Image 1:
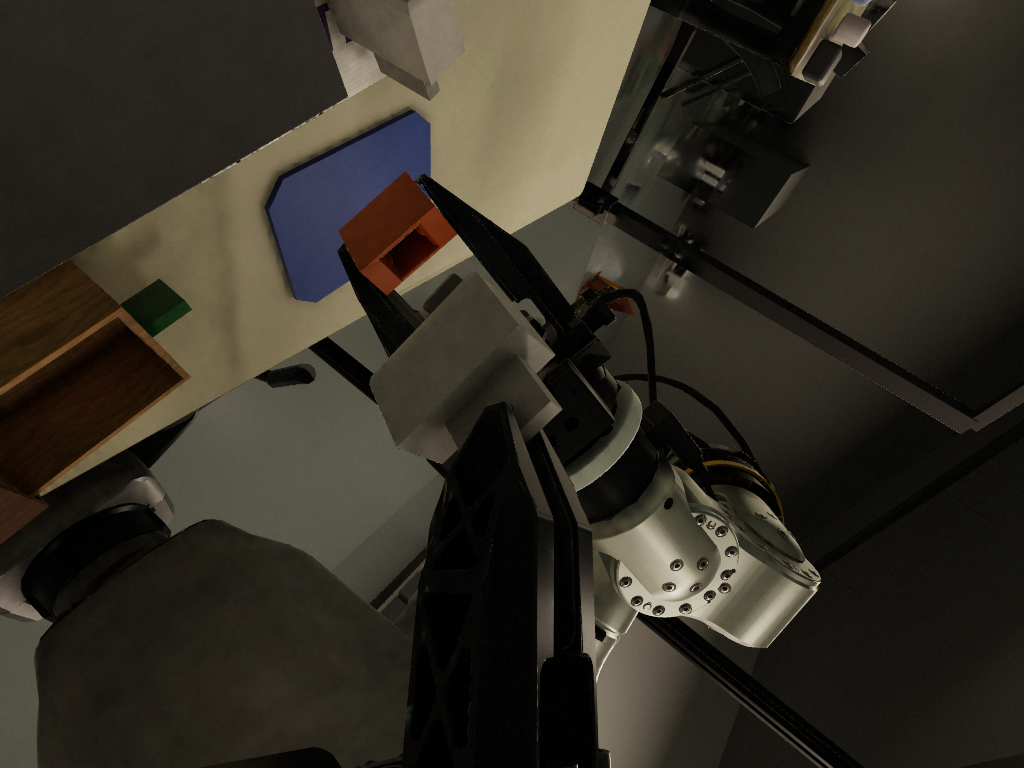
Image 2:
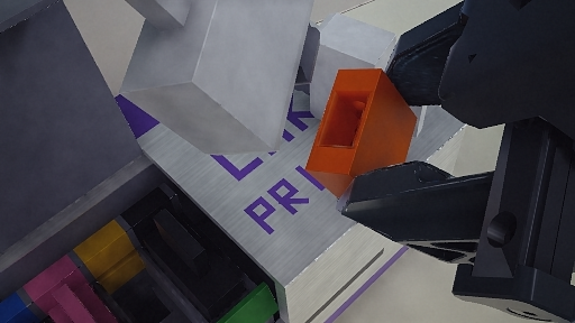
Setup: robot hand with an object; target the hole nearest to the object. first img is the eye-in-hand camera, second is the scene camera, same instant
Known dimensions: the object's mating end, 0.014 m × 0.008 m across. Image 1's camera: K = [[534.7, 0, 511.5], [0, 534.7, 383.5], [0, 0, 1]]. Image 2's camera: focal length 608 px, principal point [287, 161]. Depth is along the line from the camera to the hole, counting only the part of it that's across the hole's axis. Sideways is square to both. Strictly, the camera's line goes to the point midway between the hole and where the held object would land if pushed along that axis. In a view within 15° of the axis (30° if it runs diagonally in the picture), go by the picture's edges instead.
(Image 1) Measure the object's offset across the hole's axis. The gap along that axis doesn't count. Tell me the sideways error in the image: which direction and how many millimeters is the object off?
Right, 2.0 mm
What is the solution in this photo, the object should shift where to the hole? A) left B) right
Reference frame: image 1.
A
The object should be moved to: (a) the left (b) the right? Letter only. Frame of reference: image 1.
a
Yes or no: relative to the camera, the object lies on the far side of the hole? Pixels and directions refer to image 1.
Yes
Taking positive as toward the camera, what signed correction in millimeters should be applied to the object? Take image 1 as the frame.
+1.6 mm
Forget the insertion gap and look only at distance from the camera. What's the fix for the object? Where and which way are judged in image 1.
Move it toward the camera.
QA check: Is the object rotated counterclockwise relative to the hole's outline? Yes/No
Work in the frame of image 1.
Yes
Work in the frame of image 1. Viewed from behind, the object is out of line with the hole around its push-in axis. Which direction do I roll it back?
Clockwise
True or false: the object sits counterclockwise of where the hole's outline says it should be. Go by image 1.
True.
